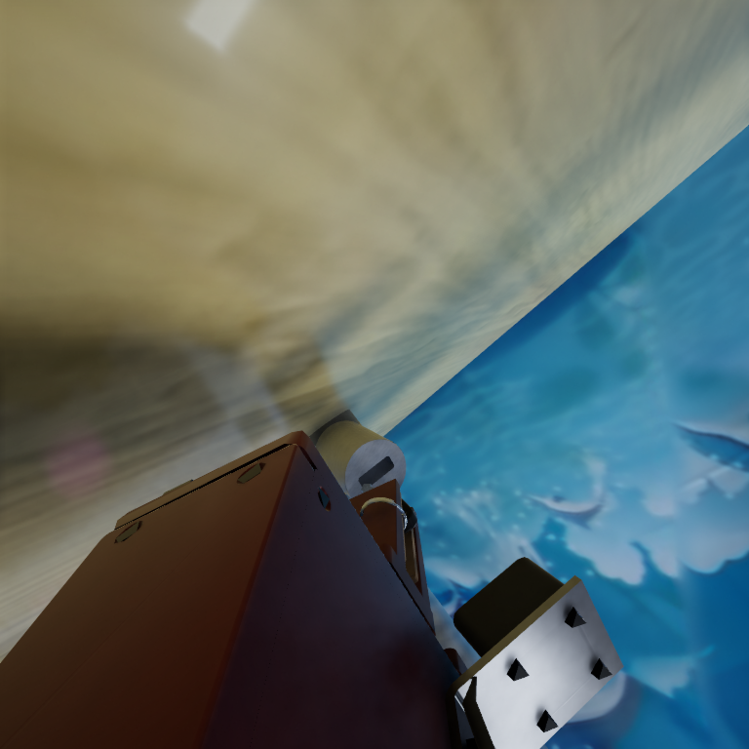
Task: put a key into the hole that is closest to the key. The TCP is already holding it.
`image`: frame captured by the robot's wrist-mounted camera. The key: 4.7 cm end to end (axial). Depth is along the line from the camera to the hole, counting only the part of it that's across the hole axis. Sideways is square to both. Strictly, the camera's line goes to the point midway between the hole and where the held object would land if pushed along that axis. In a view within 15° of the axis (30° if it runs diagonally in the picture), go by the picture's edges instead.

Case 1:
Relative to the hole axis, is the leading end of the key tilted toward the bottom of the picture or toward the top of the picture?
Up
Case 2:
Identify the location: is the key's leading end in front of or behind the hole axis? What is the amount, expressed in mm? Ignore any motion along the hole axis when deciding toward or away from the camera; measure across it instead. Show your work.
Leading end at [364, 485], hole at [376, 472]
Gap along the axis ≈ 2.6 mm
Pushed straight in, it lands at [362, 483]
Its miss has a component of 6.1 px toward the viewer
Scale that way ≈ 1.95 px/mm
Offset = 6.1 / 1.95 = 3.1 mm
=> 3.1 mm in front
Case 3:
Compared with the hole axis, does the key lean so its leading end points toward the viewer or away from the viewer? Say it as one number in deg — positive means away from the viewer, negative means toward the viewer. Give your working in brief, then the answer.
Leading end at [364, 485]
10 mm back along its center line: [370, 494]
If it were straight, that would be at [375, 493]
The difference has a component of 2.7 px toward the viewer
At about 2.04 px/mm, that's 2.7 / 2.04 = 1.3 mm
Its rear end leans asin(1.3 / 10) = 7° that way, so its leading end points away from the viewer
=> 7
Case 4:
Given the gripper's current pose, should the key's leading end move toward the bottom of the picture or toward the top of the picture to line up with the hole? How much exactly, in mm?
7.3 mm up
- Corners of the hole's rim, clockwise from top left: [357, 479], [388, 454], [395, 466], [364, 490]
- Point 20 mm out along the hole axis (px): [398, 487]
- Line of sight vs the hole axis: 33°
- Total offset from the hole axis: 7.9 mm
